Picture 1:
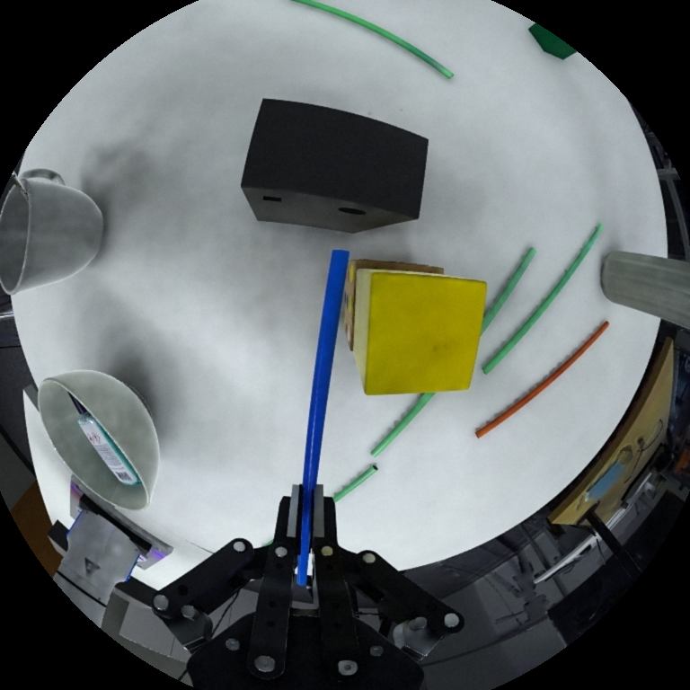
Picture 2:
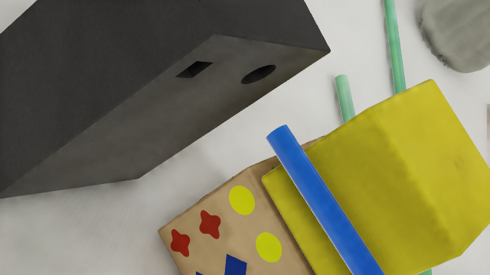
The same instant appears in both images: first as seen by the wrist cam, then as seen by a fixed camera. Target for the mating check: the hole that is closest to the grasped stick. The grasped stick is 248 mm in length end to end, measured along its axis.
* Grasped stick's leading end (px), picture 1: (340, 250)
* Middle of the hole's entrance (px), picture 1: (352, 211)
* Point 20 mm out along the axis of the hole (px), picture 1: (345, 254)
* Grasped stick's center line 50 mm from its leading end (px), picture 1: (325, 360)
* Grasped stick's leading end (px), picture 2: (276, 131)
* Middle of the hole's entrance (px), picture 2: (258, 74)
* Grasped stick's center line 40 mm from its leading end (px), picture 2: (350, 244)
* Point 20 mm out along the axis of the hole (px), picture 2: (287, 131)
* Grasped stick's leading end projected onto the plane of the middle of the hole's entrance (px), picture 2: (249, 78)
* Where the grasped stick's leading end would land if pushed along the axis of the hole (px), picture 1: (347, 211)
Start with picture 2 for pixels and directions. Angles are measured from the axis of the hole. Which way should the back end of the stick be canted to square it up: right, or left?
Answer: It should be canted left.
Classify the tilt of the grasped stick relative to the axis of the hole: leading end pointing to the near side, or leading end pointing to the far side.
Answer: Far side
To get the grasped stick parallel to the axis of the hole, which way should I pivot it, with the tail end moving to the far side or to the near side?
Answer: Far side
